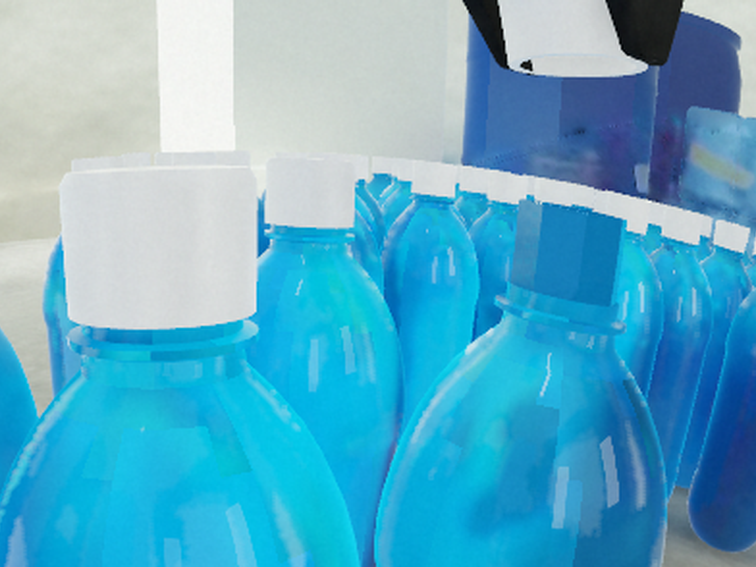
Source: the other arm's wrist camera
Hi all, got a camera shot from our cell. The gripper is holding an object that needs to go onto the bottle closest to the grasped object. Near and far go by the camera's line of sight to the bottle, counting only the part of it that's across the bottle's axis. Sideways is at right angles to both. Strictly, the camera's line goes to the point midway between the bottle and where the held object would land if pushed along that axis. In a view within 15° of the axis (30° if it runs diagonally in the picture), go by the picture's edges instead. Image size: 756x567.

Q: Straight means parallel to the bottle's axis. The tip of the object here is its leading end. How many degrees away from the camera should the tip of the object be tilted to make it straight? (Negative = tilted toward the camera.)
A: 3°
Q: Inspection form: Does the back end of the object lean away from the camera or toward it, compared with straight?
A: The back end leans 3° away from the camera.
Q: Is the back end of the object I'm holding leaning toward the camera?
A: No.
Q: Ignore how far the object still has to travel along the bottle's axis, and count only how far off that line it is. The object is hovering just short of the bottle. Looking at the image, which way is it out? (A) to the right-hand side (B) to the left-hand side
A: B
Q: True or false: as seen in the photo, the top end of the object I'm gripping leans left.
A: True
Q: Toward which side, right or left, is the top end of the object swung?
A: left
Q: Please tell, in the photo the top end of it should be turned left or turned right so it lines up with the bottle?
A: right
